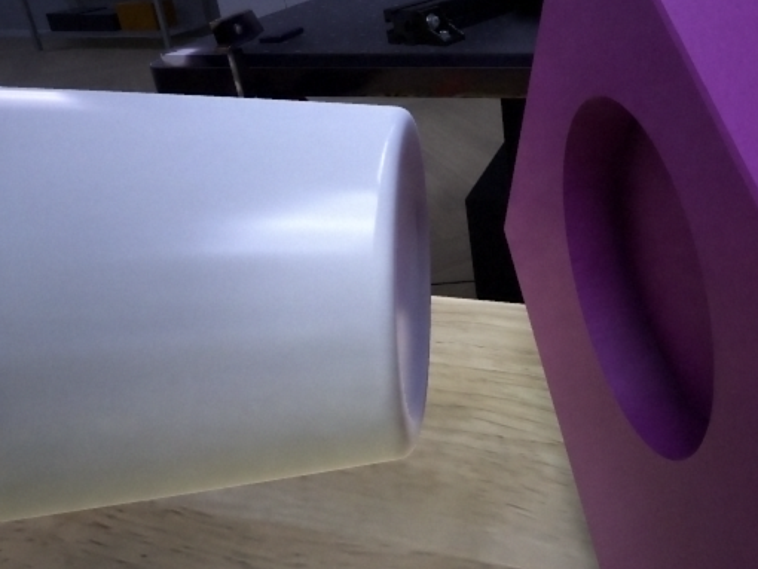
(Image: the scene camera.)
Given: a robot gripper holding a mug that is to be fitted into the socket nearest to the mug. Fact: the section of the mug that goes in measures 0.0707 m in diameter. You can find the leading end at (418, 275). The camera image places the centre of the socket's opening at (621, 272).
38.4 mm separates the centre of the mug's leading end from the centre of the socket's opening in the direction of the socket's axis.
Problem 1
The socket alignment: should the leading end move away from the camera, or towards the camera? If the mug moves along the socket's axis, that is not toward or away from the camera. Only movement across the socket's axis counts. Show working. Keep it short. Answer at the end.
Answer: Leading end at (418, 275), socket at (621, 272)
Gap along the axis ≈ 38.4 mm
Pushed straight in, it lands at (594, 238)
Its miss has a component of 18.4 px away from the camera
Scale that way ≈ 1.51 px/mm
Offset = 18.4 / 1.51 = 12.2 mm
=> towards
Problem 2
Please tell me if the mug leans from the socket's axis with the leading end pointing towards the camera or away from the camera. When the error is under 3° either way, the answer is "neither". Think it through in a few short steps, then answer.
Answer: If it were straight, the mug would be seen about 87° from end-on
It's seen about 97° from end-on
Its back end leans 97 - 87 = 10° away from the camera, so its leading end points towards the camera
=> towards
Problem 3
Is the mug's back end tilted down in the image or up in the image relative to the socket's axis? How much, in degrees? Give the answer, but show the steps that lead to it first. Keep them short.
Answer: Leading end at (418, 275)
50 mm back along its center line: (159, 286)
If it were straight, that would be at (141, 333)
The difference has a component of 44.6 px up in the image
At about 5.33 px/mm, that's 44.6 / 5.33 = 8.4 mm
Its back end leans asin(8.4 / 50) = 10° that way, so its leading end points down in the image
=> up, 10°
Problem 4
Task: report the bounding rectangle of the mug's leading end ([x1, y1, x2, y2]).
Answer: [392, 111, 435, 453]
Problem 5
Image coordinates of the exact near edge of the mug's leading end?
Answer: (391, 267)
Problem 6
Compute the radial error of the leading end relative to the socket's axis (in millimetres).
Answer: 14.7 mm
